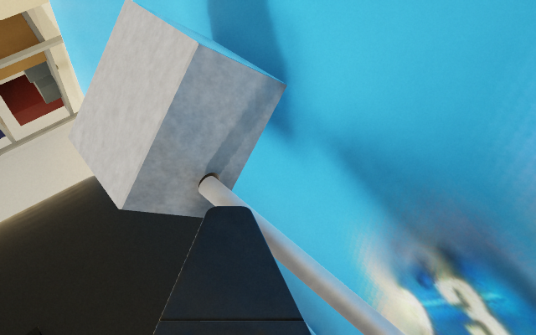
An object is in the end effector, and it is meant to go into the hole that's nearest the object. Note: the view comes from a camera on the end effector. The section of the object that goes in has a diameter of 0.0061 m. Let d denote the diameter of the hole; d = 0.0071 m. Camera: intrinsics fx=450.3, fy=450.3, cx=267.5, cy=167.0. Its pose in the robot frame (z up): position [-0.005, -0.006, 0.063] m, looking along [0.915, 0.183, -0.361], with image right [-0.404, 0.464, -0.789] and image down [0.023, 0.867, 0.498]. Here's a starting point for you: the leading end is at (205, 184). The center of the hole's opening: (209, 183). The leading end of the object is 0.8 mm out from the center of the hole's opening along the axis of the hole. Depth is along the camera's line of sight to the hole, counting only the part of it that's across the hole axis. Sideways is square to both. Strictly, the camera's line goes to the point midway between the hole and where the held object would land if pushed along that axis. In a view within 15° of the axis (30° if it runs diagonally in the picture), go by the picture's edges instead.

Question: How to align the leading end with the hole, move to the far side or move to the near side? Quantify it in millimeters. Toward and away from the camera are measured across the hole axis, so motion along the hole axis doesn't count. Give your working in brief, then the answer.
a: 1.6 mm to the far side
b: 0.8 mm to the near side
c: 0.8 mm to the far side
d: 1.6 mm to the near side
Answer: Leading end at (205, 184), hole at (209, 183)
Gap along the axis ≈ 0.8 mm
Pushed straight in, it lands at (204, 182)
Its miss has a component of 3.9 px to the near side
Scale that way ≈ 2.43 px/mm
Offset = 3.9 / 2.43 = 1.6 mm
Answer: a
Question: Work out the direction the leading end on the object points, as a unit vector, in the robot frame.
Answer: [0.67, -0.73, 0.14]
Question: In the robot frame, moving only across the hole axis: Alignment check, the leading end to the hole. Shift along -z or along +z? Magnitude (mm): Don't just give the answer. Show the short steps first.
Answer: Move toward the bottom of the picture ≈ -0.9 mm, along [0.19, 0.26, 0.95]
Move to the far side ≈ 1.6 mm, along [0.56, 0.77, -0.32]
z: -0.9 × 0.95 + 1.6 × -0.32 = -1.4 mm
Answer: -z, 1.4 mm
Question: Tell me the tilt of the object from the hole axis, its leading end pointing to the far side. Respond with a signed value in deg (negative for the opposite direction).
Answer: -13
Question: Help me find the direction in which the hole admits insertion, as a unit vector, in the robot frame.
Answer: [0.81, -0.59, 0.00]
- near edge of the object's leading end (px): (202, 179)
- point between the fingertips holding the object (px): (234, 220)
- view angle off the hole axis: 47°
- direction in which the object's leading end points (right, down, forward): [-0.72, -0.55, 0.43]
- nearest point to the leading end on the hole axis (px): (210, 184)
